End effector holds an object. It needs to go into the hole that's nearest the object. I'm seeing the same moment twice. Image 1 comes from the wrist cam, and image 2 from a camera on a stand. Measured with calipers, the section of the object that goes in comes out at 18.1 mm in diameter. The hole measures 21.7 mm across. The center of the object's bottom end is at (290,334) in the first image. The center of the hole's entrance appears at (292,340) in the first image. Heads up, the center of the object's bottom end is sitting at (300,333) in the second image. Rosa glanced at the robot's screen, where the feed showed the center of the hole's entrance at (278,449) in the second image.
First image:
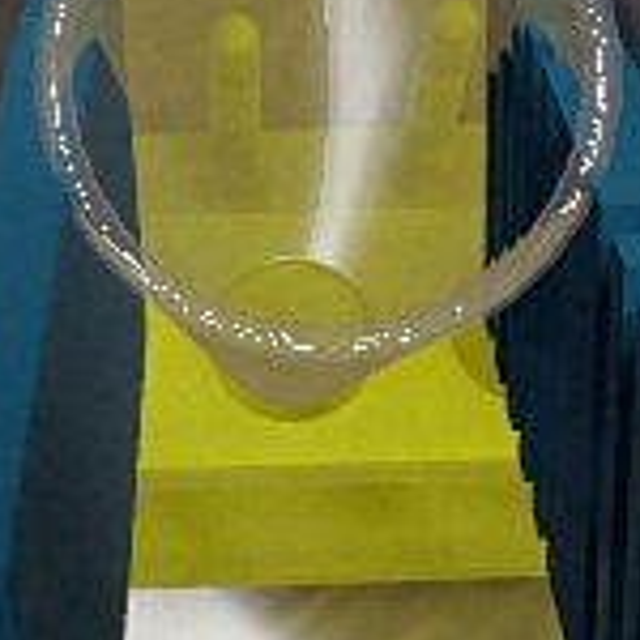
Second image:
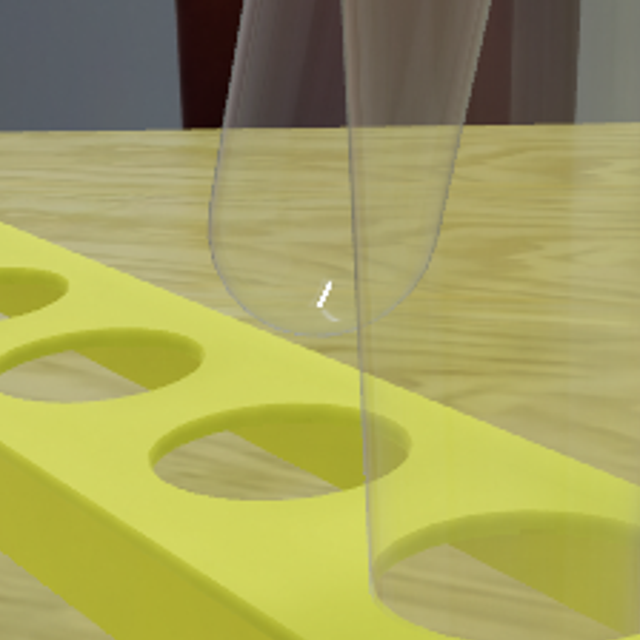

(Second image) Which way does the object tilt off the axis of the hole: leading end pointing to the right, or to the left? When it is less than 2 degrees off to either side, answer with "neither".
left
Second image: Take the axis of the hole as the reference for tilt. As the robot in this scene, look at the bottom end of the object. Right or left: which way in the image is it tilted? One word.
left
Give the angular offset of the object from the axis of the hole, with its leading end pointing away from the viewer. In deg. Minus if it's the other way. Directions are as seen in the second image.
-6
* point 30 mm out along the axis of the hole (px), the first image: (298,267)
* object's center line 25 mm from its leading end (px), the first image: (291,324)
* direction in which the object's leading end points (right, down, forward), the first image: [0.01, 0.12, 0.99]
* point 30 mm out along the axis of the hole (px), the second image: (265,94)
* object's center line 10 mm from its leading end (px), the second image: (324,212)
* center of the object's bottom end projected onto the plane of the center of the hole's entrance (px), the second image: (303,444)
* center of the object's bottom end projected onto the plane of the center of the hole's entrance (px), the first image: (288,356)
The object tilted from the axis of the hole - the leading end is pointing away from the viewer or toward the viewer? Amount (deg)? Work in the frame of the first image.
away, 14 degrees
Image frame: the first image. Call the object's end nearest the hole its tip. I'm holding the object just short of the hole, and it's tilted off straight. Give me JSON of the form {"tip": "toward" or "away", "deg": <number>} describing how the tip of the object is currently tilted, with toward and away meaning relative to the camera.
{"tip": "away", "deg": 14}
